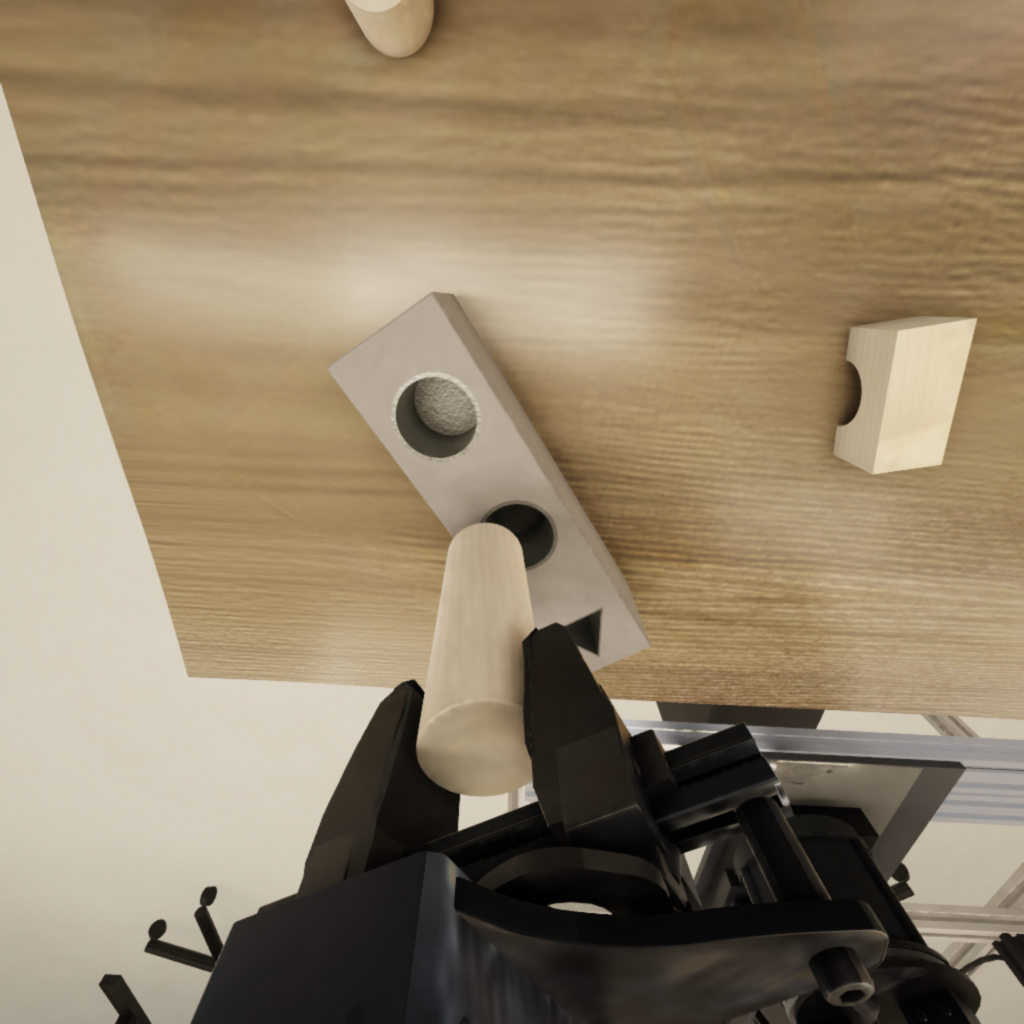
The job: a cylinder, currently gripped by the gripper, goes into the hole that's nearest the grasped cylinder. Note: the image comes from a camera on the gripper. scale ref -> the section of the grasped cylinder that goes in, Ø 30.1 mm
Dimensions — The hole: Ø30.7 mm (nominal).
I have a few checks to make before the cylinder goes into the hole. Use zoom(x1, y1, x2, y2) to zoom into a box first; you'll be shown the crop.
zoom(230, 440, 630, 840)
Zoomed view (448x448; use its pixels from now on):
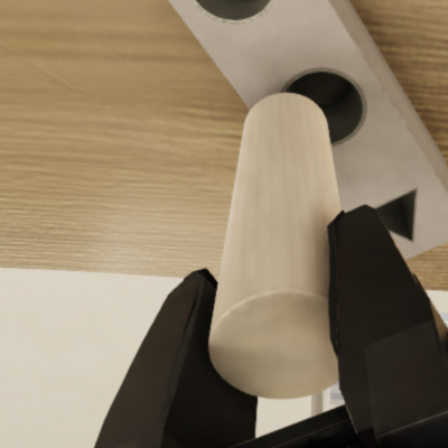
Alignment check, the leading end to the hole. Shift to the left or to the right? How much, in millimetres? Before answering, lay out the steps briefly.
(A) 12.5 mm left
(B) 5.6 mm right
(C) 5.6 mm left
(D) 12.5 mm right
Leading end at (286, 129), hole at (322, 109)
Gap along the axis ≈ 13.0 mm
Pushed straight in, it lands at (288, 112)
Its miss has a component of 33.2 px to the left
Scale that way ≈ 2.65 px/mm
Offset = 33.2 / 2.65 = 12.5 mm
Answer: D
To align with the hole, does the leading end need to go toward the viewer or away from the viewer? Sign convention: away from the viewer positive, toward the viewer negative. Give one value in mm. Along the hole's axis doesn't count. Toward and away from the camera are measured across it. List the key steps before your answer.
Leading end at (286, 129), hole at (322, 109)
Gap along the axis ≈ 13.0 mm
Pushed straight in, it lands at (288, 112)
Its miss has a component of 6.0 px away from the viewer
Scale that way ≈ 2.34 px/mm
Offset = 6.0 / 2.34 = 2.6 mm
Answer: -2.6
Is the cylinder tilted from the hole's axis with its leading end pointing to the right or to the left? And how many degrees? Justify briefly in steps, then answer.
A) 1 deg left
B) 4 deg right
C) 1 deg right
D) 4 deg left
Leading end at (286, 129)
50 mm back along its center line: (286, 220)
If it were straight, that would be at (273, 224)
The difference has a component of 13.4 px to the right
At about 3.75 px/mm, that's 13.4 / 3.75 = 3.6 mm
Its tail end leans asin(3.6 / 50) = 4° that way, so its leading end points to the left
Answer: D
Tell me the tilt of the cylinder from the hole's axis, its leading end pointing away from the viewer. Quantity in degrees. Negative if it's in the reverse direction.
2
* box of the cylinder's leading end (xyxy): [244, 91, 327, 165]
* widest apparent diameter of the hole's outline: 81 px
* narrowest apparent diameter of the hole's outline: 72 px
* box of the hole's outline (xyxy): [281, 71, 362, 143]
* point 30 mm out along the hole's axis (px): (321, 152)
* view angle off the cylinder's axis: 29 deg
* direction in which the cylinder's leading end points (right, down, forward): [-0.06, -0.39, 0.92]
